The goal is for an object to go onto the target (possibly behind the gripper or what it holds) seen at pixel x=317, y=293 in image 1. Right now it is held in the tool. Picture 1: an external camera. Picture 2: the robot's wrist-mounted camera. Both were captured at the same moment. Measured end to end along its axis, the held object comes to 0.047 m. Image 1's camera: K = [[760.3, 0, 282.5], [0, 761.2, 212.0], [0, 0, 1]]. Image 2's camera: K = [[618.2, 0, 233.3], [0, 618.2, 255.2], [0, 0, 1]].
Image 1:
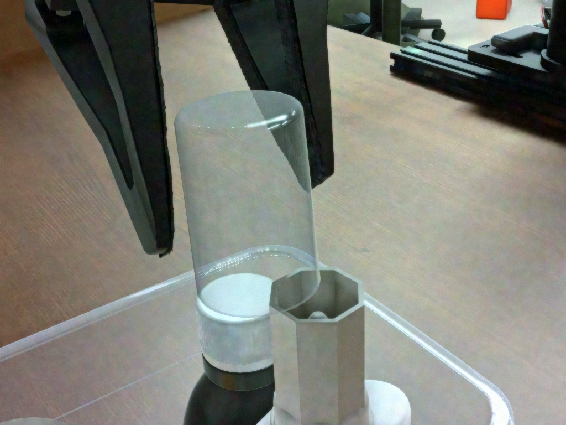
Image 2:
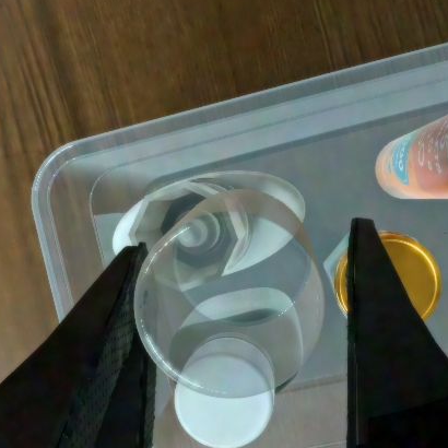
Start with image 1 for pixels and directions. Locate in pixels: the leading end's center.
[258, 283]
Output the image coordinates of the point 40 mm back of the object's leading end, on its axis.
[241, 135]
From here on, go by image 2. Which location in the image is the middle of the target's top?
[182, 236]
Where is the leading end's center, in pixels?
[241, 258]
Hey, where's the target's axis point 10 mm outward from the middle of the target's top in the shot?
[176, 239]
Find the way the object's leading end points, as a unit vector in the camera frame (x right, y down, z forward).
[0.06, -0.16, 0.99]
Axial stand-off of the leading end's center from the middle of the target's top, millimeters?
5 mm
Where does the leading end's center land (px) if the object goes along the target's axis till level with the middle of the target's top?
[242, 256]
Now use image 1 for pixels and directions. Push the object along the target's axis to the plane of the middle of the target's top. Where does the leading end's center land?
[259, 297]
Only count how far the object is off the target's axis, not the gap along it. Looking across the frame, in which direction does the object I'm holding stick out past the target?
To the left.
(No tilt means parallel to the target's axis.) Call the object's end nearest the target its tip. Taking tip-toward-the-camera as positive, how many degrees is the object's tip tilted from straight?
4 degrees
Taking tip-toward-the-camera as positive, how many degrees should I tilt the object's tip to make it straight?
-4 degrees
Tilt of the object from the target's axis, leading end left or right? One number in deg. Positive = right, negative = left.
2
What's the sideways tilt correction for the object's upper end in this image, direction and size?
Right, 2°
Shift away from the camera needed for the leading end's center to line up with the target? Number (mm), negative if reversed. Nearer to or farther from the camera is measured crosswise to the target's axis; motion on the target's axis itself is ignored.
0
